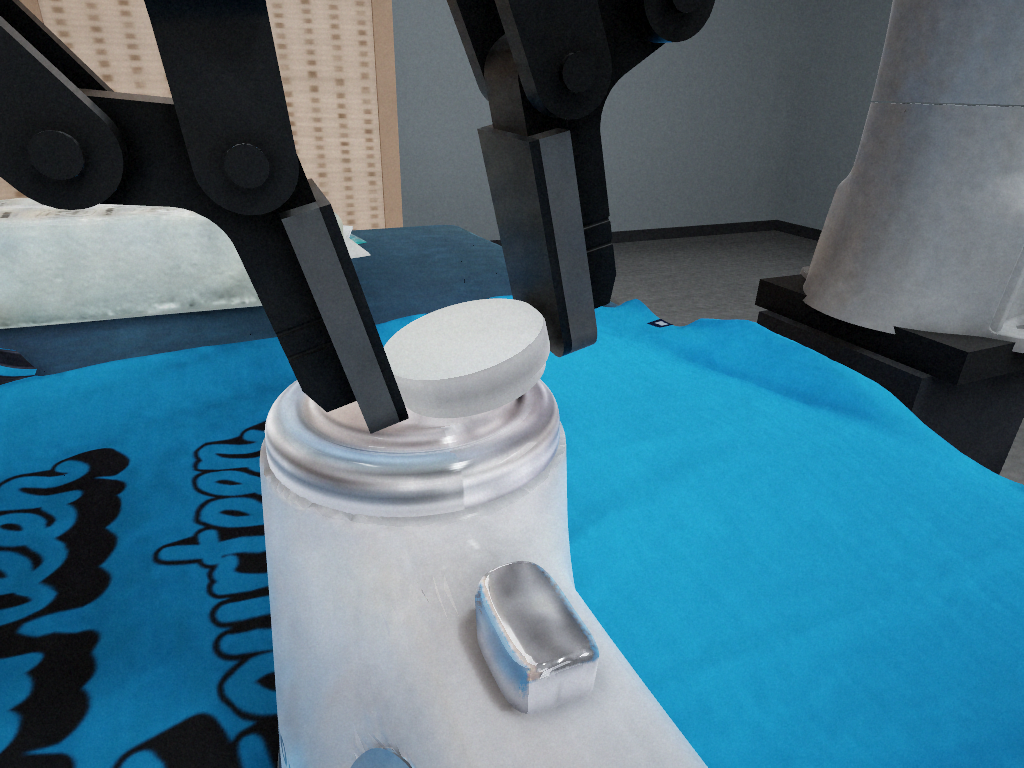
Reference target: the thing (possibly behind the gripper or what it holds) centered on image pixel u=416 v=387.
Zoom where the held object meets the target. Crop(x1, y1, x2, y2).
crop(50, 80, 680, 710)
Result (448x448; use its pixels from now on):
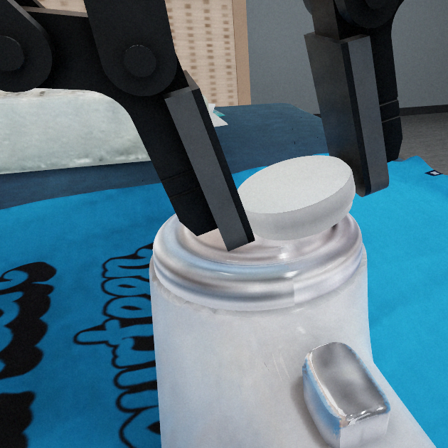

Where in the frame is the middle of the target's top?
(260, 218)

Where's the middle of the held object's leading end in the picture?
(300, 209)

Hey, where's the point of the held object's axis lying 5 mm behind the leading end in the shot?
(295, 192)

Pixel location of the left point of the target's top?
(184, 220)

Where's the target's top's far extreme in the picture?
(262, 190)

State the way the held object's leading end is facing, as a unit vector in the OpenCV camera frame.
[0.21, 0.84, 0.50]

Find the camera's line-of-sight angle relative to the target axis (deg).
65 degrees

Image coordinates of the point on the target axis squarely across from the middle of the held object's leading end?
(259, 202)

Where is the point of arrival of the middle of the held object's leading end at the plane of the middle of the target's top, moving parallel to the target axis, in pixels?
(300, 225)

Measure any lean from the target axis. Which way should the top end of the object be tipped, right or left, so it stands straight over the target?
It should be tipped right.

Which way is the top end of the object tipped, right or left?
It's tipped left.

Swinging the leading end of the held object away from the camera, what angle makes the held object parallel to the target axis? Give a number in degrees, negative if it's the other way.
-4

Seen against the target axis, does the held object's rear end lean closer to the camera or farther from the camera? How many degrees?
Closer, 4 degrees

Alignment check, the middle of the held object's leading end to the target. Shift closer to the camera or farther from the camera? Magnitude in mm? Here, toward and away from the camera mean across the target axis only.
Farther, 4.9 mm

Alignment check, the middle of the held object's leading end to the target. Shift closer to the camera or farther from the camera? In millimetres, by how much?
Farther, 4.9 mm
